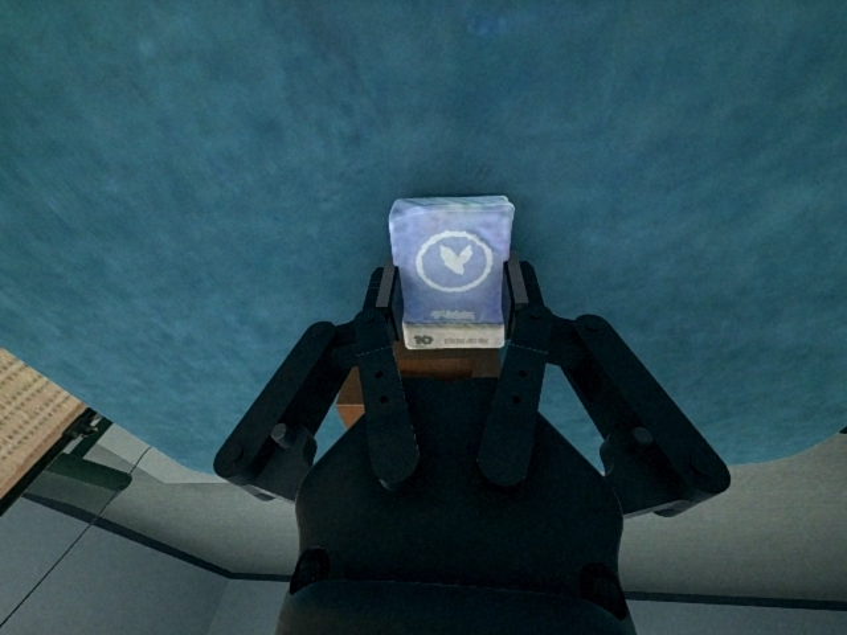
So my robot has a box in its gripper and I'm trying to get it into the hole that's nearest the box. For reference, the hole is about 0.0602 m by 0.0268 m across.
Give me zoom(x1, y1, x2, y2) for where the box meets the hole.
zoom(260, 140, 600, 480)
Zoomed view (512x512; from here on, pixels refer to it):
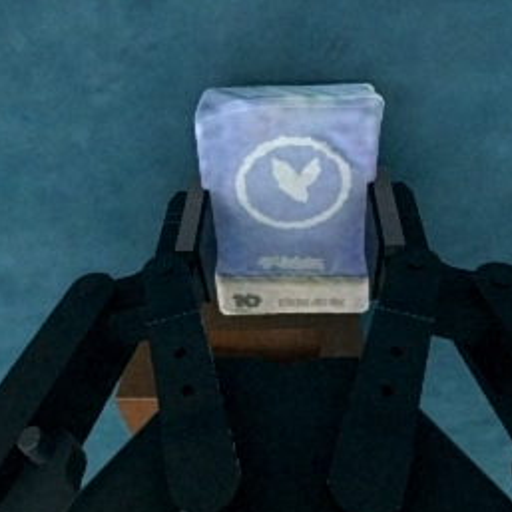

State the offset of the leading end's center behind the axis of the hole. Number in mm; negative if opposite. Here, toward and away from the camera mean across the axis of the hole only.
1

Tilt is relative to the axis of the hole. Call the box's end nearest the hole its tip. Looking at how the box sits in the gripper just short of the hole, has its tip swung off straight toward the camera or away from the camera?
Its tip has swung 7.3° toward the camera.

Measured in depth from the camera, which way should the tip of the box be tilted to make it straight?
Away from the camera

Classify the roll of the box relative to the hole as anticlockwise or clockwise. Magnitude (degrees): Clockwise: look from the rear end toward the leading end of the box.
Anticlockwise, 0.2 degrees

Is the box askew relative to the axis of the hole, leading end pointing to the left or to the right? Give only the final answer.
Left

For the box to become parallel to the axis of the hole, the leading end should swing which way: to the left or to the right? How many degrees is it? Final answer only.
Right, 1.8 degrees

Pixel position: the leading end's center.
(291, 298)

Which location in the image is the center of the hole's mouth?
(249, 354)

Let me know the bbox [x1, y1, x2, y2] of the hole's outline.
[179, 329, 322, 381]

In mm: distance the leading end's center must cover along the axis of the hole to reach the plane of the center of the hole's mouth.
29 mm

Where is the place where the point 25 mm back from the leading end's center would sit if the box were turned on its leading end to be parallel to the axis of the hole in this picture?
(288, 246)

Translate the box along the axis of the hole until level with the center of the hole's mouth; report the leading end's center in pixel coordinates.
(294, 348)
